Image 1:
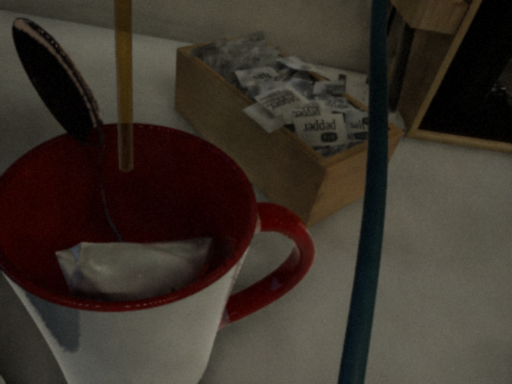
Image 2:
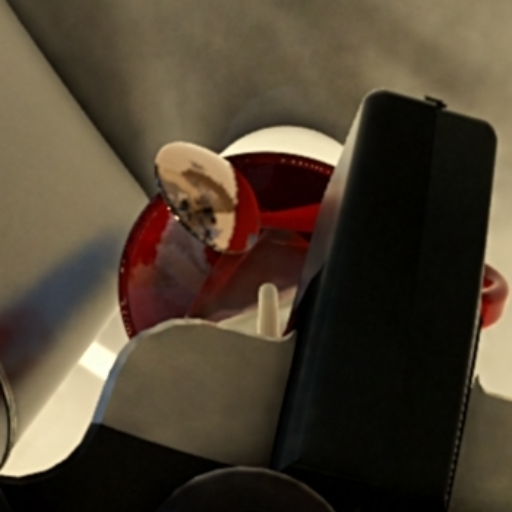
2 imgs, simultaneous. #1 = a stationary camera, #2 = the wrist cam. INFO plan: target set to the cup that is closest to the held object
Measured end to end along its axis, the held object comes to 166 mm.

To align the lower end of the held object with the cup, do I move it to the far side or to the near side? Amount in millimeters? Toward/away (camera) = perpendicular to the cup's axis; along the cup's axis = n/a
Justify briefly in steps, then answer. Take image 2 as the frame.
Image 2: leading end at (268, 290), cup at (269, 302)
Image 1: leading end at (126, 168), cup at (132, 195)
Let g be the gap along the axis, d the offset away from image 2's camera, and s the offset to the right in image 2
s ≈ -1.1 mm
In image 2 it looks -3.2 mm out along the axis: 0.37 g + 0.93 d + 0.01 s = -3.2
In image 1 it looks 9.3 mm out along the axis: 0.71 g - 0.7 d + 0.04 s = 9.3
Solving: g = 7.0 mm, d = -6.2 mm
So: Far side, 6.2 mm

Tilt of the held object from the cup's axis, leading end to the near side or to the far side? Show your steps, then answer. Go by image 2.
If it were straight, the held object would be seen about 21° from end-on
It's seen about 12° from end-on
Its back end leans 21 - 12 = 9° to the near side, so its leading end points to the far side
So: Far side

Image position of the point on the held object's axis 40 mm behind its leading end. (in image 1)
(123, 53)

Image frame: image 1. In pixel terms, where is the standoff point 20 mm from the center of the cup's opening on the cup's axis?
(129, 150)

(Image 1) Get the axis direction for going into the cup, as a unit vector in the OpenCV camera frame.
[-0.16, 0.72, 0.68]

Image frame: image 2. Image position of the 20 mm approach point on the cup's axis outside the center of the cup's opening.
(264, 329)

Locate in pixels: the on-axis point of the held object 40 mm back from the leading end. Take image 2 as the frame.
(268, 327)

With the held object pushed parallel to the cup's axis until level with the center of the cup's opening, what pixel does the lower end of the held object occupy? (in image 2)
(270, 282)

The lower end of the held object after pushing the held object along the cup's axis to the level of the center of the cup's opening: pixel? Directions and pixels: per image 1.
(127, 183)
